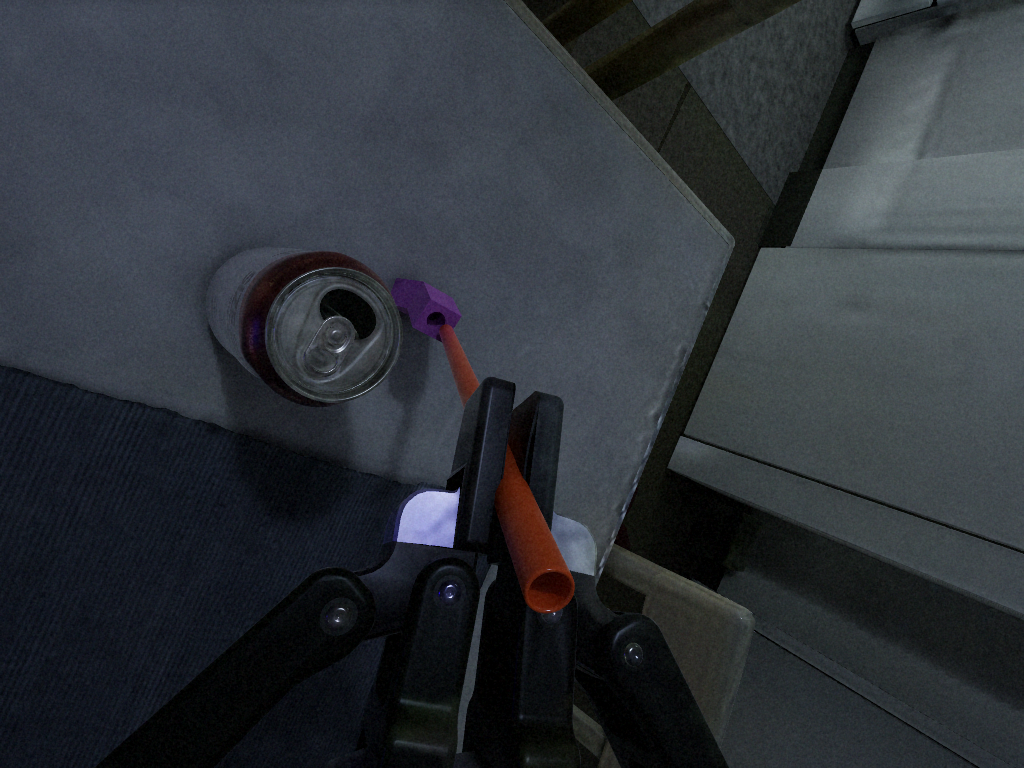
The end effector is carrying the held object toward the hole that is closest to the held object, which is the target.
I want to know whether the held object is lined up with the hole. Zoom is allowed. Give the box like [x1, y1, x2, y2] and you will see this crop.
[410, 280, 510, 380]
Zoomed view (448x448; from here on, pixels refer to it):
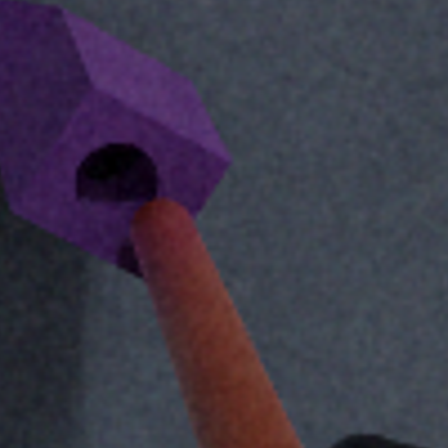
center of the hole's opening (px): (116, 183)
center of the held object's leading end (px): (162, 229)
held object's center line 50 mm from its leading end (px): (194, 310)
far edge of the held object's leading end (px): (173, 258)
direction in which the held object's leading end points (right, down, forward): [-0.19, -0.27, 0.95]
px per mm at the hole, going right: 8.0
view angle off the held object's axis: 10.5°
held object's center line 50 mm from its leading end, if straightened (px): (234, 405)
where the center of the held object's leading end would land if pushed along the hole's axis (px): (157, 218)
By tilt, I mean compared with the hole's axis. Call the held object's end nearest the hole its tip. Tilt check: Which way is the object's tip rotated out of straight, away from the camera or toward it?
The tip is rotated 13.4° away from the camera.
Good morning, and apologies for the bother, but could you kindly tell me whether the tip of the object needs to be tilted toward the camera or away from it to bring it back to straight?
Toward
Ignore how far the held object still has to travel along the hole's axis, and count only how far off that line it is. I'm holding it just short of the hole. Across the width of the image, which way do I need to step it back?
To the left.
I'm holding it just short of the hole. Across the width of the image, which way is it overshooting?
To the right.
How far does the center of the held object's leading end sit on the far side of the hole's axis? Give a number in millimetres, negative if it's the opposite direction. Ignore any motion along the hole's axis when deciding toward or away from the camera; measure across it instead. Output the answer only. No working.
6
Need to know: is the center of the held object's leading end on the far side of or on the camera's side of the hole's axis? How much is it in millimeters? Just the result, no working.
far side, 6 mm
